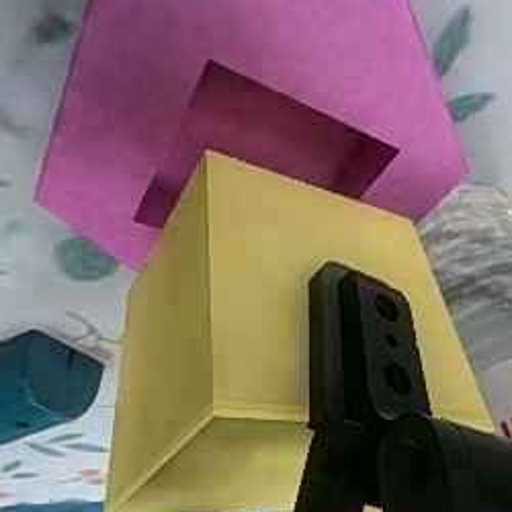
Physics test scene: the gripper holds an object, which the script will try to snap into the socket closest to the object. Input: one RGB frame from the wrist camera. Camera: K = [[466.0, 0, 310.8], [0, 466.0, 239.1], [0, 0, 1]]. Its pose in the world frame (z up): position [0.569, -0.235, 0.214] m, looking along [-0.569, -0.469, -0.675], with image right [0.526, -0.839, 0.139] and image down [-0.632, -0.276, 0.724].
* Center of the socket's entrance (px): [264, 186]
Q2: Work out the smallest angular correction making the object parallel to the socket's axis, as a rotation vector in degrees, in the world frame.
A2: [-2, 2, 0]
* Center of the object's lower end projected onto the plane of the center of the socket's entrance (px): [261, 205]
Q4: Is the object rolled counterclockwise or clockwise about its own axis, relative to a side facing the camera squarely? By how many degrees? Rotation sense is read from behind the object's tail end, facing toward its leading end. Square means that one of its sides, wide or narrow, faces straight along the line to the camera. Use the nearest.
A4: Clockwise, 32°
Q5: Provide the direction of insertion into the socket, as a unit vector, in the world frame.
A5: [0.00, 0.00, -1.00]
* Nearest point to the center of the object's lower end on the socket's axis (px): [269, 238]
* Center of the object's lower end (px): [266, 257]
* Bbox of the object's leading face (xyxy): [127, 146, 412, 324]
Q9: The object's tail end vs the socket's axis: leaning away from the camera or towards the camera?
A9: Away
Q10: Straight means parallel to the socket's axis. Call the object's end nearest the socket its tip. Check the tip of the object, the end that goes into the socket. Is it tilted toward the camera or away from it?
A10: Toward the camera
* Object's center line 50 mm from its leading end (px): [283, 403]
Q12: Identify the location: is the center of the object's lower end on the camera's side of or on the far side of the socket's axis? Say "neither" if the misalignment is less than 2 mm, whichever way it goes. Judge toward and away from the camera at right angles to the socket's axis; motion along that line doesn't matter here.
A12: Far side
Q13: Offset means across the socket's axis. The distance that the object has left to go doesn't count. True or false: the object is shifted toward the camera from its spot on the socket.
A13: False
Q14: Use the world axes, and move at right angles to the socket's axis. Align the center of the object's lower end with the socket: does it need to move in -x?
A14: No
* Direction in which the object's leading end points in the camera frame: [-0.15, -0.76, 0.63]
